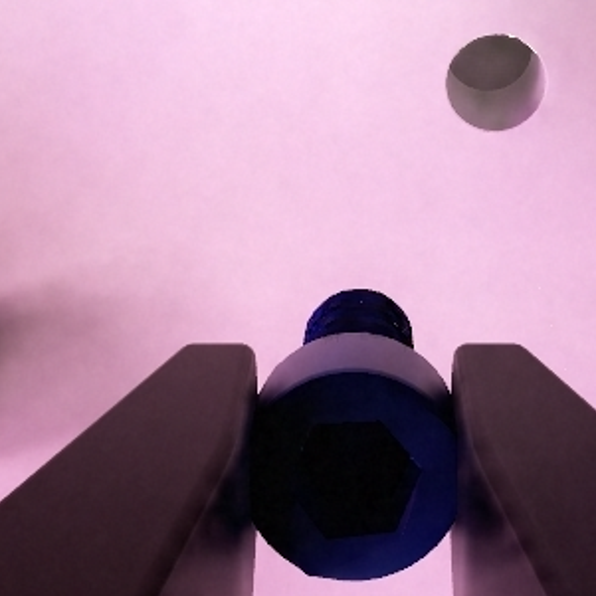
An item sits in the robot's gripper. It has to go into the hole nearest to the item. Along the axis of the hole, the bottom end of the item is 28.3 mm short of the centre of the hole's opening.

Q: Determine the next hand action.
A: Swing the item's tail end 10° to the far side, pivoting on its leading end. Move the item 12 mm right and 12 mm to the near side. Then slide it straight in.
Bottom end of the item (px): (359, 338)
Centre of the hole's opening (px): (496, 83)
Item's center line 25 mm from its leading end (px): (350, 454)
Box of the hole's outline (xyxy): [447, 34, 544, 130]
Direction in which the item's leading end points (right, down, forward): [-0.04, -0.22, 0.97]
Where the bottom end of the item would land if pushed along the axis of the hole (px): (369, 212)
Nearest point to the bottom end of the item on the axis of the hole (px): (517, 182)
